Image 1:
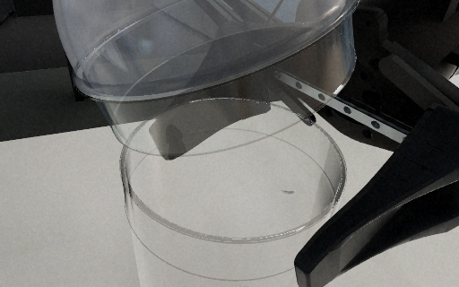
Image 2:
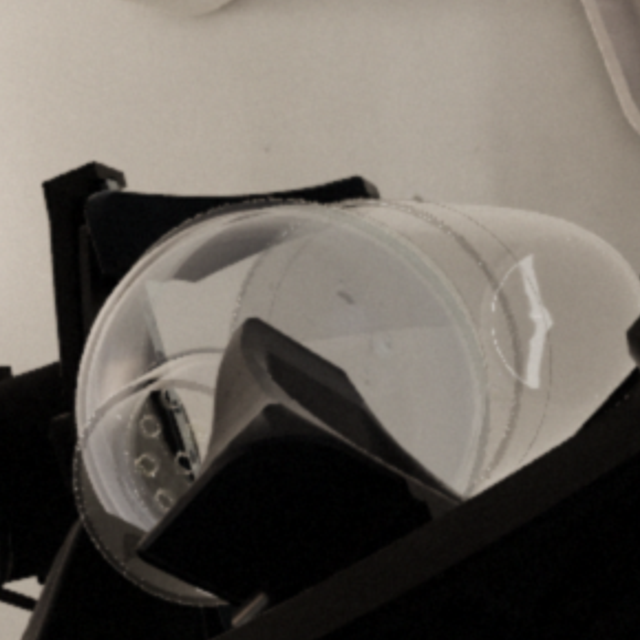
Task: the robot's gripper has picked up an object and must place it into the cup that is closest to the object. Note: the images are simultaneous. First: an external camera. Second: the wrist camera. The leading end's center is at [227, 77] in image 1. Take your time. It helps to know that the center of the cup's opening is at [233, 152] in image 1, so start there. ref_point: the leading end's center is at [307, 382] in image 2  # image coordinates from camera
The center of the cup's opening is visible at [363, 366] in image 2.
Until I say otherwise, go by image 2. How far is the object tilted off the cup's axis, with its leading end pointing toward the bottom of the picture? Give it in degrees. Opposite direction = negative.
-11
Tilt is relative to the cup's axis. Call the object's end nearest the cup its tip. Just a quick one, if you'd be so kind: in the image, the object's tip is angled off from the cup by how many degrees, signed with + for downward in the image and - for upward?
-11°
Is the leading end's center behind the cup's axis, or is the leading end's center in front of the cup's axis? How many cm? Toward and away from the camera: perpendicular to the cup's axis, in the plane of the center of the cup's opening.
In front, 0.4 cm
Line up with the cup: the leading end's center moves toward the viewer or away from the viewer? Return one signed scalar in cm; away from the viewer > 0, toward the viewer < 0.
0.4
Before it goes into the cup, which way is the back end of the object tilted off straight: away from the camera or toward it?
The back end is tilted 16° toward the camera.
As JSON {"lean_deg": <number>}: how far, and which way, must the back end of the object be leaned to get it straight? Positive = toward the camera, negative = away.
{"lean_deg": -16}
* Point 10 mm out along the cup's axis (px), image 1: [235, 131]
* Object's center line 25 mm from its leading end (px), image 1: [202, 2]
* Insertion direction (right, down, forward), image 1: [-0.04, 0.80, 0.60]
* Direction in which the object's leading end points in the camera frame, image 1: [0.28, 0.78, 0.56]
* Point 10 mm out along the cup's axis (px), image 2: [343, 371]
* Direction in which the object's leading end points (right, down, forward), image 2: [0.20, 0.03, 0.98]
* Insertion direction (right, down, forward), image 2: [0.49, 0.13, 0.86]
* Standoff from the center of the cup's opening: 3.3 cm
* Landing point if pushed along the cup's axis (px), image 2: [378, 366]
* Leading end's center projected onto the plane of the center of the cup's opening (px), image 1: [223, 154]
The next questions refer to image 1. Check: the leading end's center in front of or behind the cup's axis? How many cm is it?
In front, 0.2 cm
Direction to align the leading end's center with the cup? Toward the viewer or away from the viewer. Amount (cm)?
Away, 0.2 cm
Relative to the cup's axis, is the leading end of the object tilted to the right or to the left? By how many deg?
Right, 19°
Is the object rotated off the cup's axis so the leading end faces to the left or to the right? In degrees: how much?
Right, 19°
